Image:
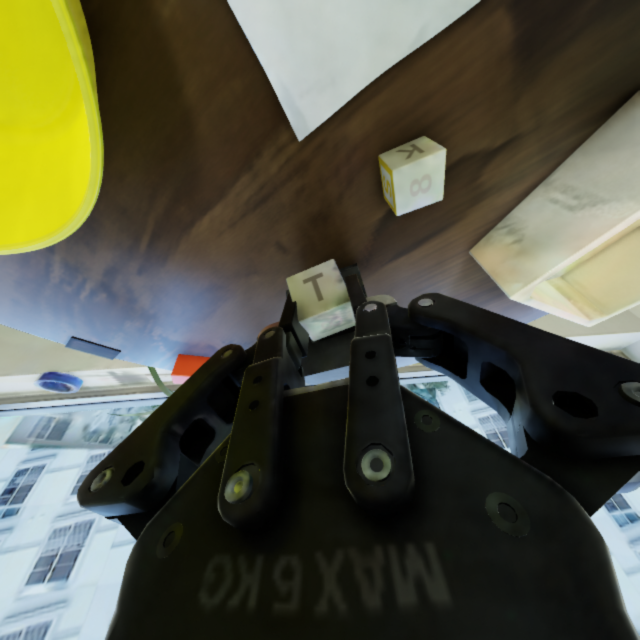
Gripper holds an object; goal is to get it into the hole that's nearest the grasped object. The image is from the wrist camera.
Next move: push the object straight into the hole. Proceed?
No. Swing the object's rear end 4.8° to the left, pivoting on its leading end. Turn it 8.1° clockwise, as seen from its rear end. Move the object 3 mm toward the top of the picture. Then guide it straight in.

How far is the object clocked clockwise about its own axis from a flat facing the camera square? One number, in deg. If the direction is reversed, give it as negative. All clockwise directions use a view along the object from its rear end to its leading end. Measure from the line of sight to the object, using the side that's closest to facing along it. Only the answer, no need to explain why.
4.4

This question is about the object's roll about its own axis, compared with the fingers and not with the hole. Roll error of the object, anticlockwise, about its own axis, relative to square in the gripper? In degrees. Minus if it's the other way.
8.6

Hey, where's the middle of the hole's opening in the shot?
[331, 312]

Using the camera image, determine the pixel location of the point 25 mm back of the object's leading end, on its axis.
[318, 293]

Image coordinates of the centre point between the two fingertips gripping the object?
[326, 298]

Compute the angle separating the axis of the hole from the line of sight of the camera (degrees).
30.1°

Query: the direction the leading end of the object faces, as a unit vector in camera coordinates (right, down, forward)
[0.25, 0.43, 0.87]

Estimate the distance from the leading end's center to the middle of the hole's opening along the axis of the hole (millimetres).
6 mm

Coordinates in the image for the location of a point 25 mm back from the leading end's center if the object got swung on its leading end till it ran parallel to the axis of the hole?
[314, 295]

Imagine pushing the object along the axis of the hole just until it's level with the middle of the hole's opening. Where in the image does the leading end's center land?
[330, 317]
